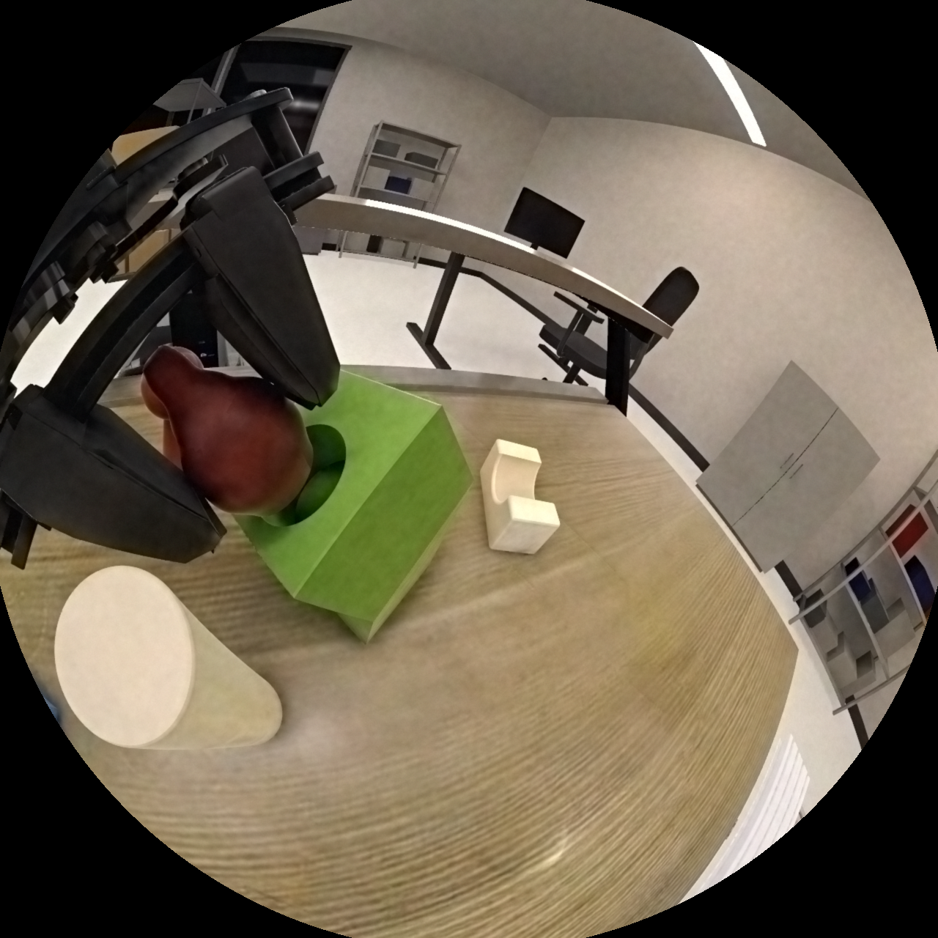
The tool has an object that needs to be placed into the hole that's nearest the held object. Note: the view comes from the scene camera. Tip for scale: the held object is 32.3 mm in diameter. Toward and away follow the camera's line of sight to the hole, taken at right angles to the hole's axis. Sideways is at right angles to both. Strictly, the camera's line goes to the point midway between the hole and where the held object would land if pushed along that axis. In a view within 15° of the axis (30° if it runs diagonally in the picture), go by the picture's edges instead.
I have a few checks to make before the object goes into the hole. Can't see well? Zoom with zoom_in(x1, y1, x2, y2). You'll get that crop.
zoom_in(70, 250, 440, 620)
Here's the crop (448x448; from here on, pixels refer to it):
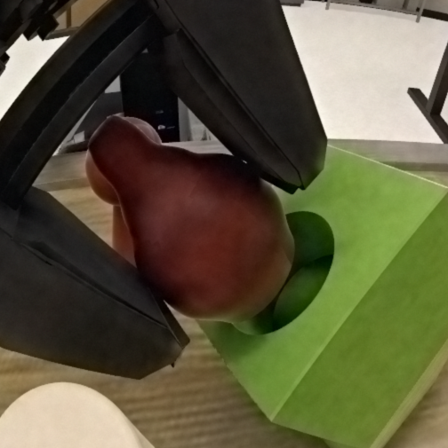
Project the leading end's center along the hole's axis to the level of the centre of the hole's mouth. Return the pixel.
[264, 282]
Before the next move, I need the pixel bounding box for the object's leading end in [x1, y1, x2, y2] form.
[210, 222, 296, 324]
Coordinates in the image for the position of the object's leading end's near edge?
[278, 295]
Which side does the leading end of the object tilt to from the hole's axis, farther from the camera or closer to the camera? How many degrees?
1 degree closer
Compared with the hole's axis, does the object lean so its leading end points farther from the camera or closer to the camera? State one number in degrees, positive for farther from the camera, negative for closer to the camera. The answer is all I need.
-1
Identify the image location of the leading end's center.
[250, 270]
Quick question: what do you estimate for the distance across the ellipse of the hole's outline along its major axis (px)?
141
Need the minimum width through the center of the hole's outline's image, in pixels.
87
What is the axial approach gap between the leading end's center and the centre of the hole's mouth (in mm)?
5.4
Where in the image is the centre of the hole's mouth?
[274, 268]
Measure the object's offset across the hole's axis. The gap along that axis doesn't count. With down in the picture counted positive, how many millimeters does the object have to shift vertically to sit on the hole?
-4.0 mm
